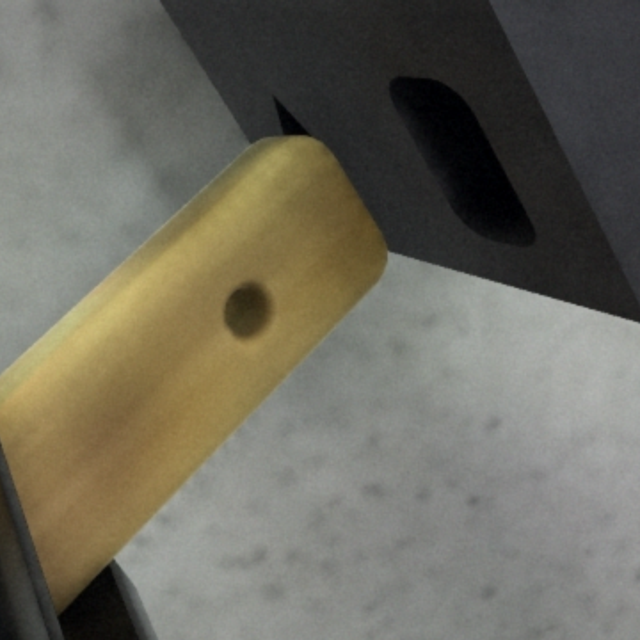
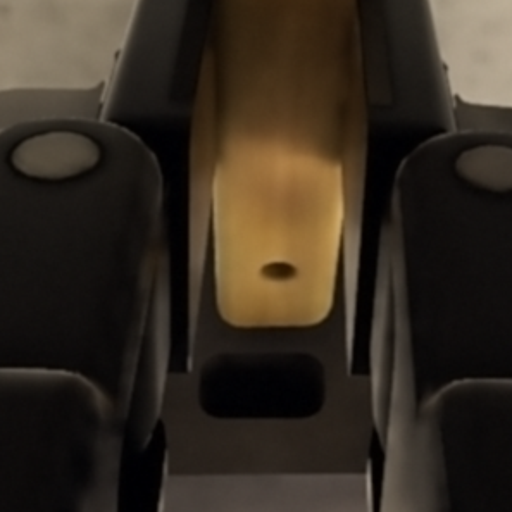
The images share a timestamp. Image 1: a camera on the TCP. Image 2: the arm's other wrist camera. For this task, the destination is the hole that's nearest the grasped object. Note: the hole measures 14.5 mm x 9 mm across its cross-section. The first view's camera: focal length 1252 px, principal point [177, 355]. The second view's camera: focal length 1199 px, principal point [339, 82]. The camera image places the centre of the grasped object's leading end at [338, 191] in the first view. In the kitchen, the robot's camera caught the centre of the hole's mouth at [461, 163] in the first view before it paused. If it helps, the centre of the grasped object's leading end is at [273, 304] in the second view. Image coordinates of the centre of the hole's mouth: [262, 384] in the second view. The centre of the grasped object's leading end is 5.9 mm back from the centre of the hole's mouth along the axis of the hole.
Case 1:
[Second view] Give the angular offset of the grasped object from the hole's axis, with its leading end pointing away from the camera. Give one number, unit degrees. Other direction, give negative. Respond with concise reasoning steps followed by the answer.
If it were straight, the grasped object would be seen about 39° from end-on
It's seen about 31° from end-on
Its back end leans 39 - 31 = 8° towards the camera, so its leading end points away from the camera
Answer: 8
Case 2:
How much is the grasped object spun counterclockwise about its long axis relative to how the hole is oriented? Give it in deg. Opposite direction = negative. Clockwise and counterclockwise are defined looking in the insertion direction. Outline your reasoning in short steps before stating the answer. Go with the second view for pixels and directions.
Across its leading end, its midline runs from [221, 305] to [325, 303]
Matched to the hole, that would run from [221, 304] to [325, 305]
So it's rolled about 2° counterclockwise
Answer: 2
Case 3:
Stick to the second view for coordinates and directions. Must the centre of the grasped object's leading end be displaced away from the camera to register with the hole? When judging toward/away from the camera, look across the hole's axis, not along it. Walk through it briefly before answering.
The second view: leading end at [273, 304], hole at [262, 384]
The first view: leading end at [338, 191], hole at [461, 163]
Let g be the gap along the axis, d the offset away from the second view's camera, and s the offset to the right in the second view
s ≈ 1.3 mm
In the second view it looks 9.1 mm out along the axis: 0.57 g + 0.82 d - 0.01 s = 9.1
In the first view it looks 7.6 mm out along the axis: 0.9 g + 0.37 d - 0.21 s = 7.6
Solving: g = 5.9 mm, d = 7.0 mm
Answer: no
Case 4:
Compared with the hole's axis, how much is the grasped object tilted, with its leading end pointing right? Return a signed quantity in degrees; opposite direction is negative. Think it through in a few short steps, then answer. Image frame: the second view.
Leading end at [273, 304]
30 mm back along its center line: [281, 144]
If it were straight, that would be at [276, 115]
The difference has a component of 4.6 px right
At about 10.08 px/mm, that's 4.6 / 10.08 = 0.5 mm
Its back end leans asin(0.5 / 30) = 1° that way, so its leading end points left
Answer: -1
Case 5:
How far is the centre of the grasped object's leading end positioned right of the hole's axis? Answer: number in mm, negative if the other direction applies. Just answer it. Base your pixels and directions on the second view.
1.3
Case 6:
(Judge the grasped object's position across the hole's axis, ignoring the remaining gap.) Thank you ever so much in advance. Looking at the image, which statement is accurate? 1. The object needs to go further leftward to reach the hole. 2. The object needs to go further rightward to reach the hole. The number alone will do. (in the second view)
1
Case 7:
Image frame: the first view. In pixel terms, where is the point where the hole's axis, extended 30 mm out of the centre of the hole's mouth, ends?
[139, 454]
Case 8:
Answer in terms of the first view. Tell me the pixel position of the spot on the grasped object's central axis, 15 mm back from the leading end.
[198, 328]
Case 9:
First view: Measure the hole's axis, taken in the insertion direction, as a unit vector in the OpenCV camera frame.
[0.73, -0.65, 0.18]
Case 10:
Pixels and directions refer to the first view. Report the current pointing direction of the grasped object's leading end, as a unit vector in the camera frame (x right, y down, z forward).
[0.68, -0.67, 0.30]
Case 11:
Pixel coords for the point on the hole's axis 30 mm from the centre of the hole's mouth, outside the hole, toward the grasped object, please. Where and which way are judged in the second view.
[263, 206]
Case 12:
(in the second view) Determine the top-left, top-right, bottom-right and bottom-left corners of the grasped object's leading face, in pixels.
[221, 278], [324, 276], [327, 331], [221, 333]
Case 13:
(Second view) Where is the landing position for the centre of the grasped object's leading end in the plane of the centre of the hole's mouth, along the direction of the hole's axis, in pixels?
[273, 335]
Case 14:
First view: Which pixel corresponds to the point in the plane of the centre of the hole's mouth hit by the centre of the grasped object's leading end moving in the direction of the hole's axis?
[395, 140]
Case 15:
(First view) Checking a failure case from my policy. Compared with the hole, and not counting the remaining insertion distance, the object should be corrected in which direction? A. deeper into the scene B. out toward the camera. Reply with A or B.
B
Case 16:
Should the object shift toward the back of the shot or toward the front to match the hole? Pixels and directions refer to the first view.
Toward the front
